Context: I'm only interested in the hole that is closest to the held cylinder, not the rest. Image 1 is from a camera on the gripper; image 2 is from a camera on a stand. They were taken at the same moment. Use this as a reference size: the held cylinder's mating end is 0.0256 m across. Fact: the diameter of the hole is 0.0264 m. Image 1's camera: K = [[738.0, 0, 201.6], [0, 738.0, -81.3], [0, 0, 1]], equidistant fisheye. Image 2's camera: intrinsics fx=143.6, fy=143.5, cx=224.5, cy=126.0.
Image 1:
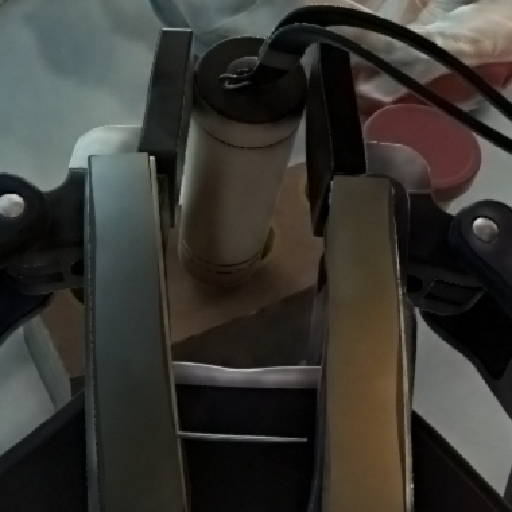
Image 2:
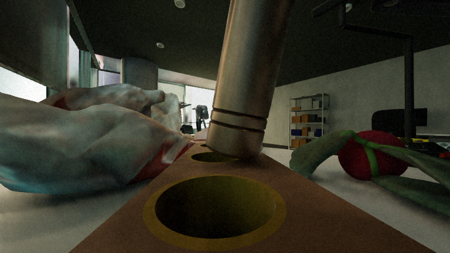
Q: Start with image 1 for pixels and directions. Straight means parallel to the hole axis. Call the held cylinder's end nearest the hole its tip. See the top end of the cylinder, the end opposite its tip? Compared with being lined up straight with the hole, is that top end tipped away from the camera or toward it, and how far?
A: Toward the camera, 12 degrees.
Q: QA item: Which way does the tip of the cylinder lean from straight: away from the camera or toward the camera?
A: The tip leans 12° away from the camera.
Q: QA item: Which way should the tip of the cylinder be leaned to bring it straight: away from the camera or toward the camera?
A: The tip should be leaned 12° toward the camera.
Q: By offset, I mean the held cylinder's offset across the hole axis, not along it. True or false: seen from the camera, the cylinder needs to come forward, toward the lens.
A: False
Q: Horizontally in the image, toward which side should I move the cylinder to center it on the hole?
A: The right.
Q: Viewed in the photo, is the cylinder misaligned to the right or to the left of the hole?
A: Left
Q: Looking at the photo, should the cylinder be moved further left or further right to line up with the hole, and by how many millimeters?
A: Further right, 3.6 mm
